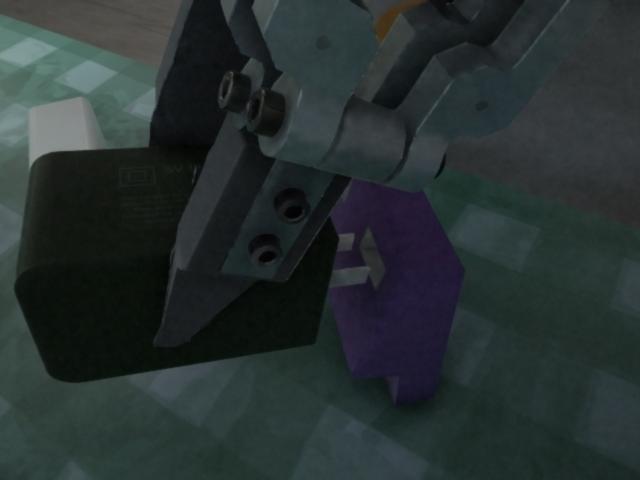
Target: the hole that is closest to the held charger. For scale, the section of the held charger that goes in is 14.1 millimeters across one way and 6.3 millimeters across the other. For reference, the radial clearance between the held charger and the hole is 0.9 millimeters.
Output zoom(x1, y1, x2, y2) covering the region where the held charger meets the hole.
zoom(280, 190, 420, 330)
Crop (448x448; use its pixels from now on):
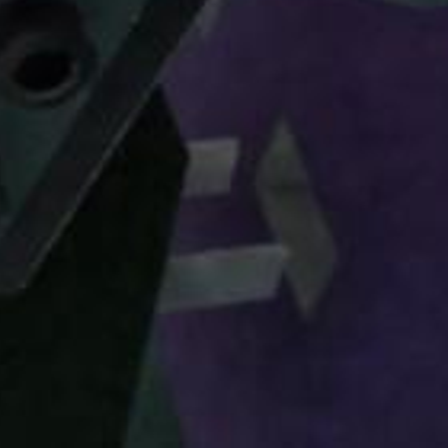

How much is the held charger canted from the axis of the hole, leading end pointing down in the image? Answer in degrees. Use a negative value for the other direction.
-7.9

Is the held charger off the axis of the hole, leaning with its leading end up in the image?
Yes
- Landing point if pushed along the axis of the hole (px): (301, 217)
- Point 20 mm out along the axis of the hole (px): (77, 209)
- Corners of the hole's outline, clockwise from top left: (283, 122), (333, 251), (303, 314), (257, 185)
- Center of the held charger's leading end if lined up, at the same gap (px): (248, 215)
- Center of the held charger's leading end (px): (256, 216)
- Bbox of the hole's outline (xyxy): [257, 122, 333, 314]
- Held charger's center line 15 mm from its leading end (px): (90, 235)
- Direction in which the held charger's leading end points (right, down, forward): [0.95, -0.10, 0.29]
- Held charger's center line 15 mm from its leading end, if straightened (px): (91, 210)

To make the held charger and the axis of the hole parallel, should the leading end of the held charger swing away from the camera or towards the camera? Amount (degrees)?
Away, 1.7 degrees

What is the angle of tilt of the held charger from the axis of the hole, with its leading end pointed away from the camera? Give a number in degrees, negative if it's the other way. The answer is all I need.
-1.7
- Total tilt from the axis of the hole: 8.1 degrees
